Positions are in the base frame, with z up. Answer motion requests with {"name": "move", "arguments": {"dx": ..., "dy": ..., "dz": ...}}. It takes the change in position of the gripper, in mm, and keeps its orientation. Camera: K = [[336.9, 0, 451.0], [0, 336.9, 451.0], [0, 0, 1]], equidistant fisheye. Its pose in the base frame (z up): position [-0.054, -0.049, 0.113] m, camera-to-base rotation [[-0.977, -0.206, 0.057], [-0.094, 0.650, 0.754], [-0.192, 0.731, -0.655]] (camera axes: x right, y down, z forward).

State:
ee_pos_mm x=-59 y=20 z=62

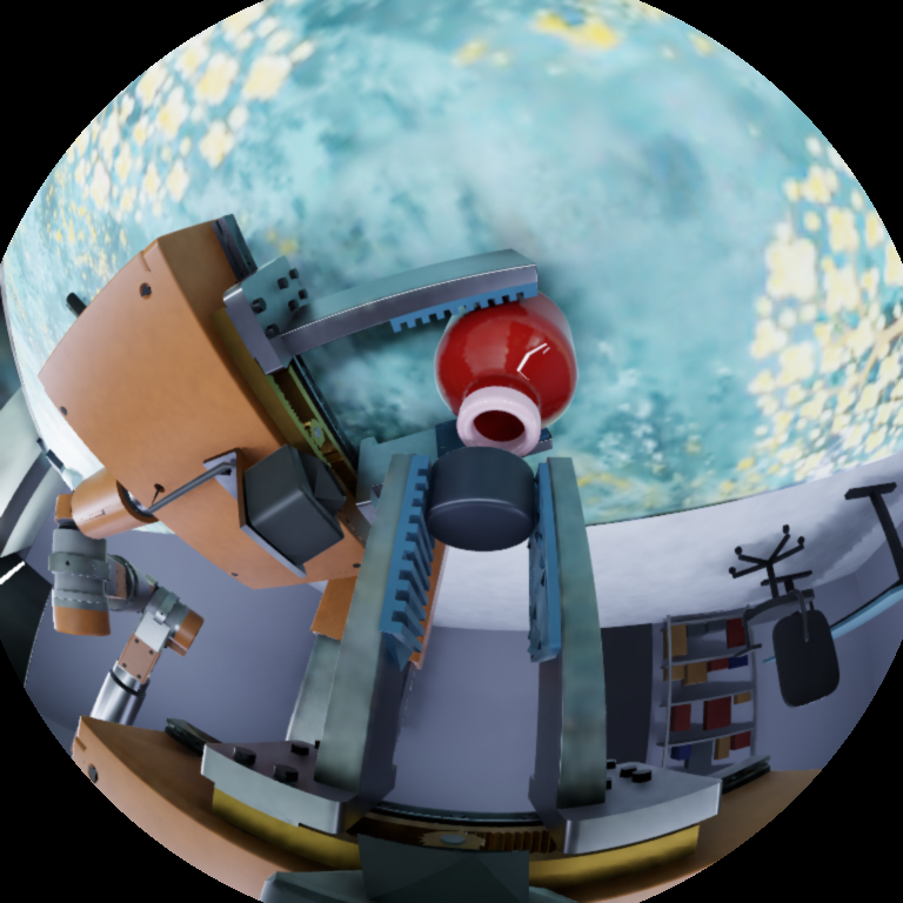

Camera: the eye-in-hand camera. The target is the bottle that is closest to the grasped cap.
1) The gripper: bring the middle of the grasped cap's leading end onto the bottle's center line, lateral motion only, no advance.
{"name": "move", "arguments": {"dx": -2, "dy": -6, "dz": 0}}
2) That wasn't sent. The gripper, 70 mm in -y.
{"name": "move", "arguments": {"dx": 0, "dy": -70, "dz": 0}}
